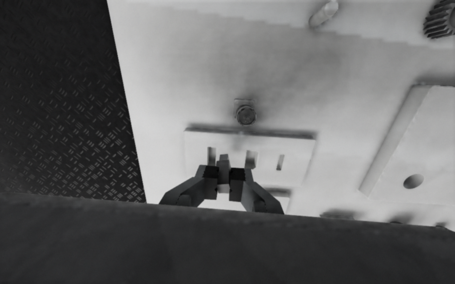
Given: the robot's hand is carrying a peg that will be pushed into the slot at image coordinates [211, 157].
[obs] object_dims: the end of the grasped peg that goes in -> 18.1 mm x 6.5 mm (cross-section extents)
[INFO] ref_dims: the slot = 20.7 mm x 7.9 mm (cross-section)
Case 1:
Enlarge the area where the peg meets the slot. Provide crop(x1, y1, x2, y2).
crop(180, 120, 280, 220)
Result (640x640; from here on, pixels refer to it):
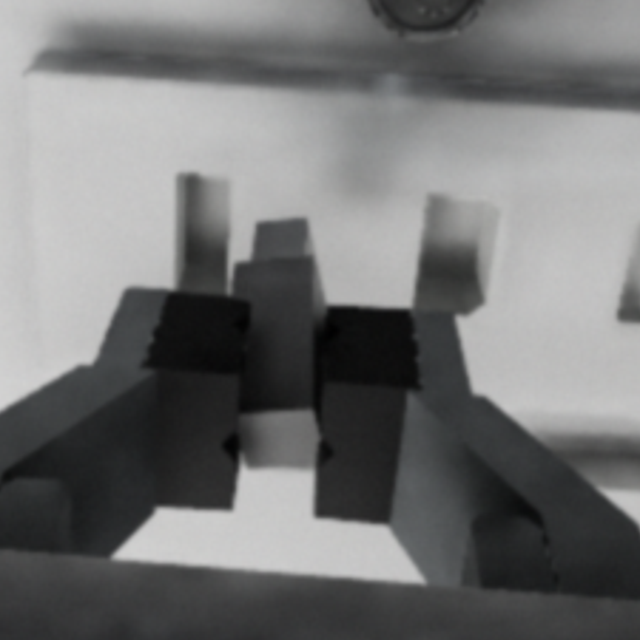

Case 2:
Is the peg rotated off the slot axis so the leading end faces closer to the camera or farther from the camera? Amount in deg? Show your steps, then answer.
Leading end at (294, 272)
20 mm back along its center line: (283, 397)
If it were straight, that would be at (288, 366)
The difference has a component of 34.8 px farther from the camera
At about 7.45 px/mm, that's 34.8 / 7.45 = 4.7 mm
Its tail end leans asin(4.7 / 20) = 14° that way, so its leading end points closer to the camera
Answer: Closer, 14°

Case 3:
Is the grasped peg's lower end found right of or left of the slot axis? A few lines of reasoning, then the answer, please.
Leading end at (294, 272), slot at (202, 238)
Gap along the axis ≈ 14.9 mm
Pushed straight in, it lands at (297, 219)
Its miss has a component of 90.9 px right
Scale that way ≈ 6.91 px/mm
Offset = 90.9 / 6.91 = 13.2 mm
Answer: Right

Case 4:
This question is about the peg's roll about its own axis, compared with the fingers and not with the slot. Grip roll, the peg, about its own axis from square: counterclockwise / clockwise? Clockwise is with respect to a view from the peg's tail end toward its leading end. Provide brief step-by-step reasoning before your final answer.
Across its leading end, its midline runs from (269, 274) to (318, 270)
Square in the fingers, that would run from (269, 270) to (319, 274)
So it's rolled about 13° counterclockwise
Answer: Counterclockwise

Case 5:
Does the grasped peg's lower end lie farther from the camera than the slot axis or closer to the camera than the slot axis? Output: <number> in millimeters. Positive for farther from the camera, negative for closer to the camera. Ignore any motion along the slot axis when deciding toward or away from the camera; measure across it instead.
-5.6

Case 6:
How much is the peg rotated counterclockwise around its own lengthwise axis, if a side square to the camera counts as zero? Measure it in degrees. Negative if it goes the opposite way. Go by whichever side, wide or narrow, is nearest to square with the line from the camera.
14

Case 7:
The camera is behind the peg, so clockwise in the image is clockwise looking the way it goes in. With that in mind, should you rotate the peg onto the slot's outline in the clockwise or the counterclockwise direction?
Rotate it in the clockwise direction.

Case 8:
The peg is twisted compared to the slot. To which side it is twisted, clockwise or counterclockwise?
Counterclockwise

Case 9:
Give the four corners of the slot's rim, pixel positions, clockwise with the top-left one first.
(176, 172), (231, 176), (226, 301), (174, 297)

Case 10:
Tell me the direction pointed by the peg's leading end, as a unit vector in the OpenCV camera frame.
[0.05, -0.59, 0.81]
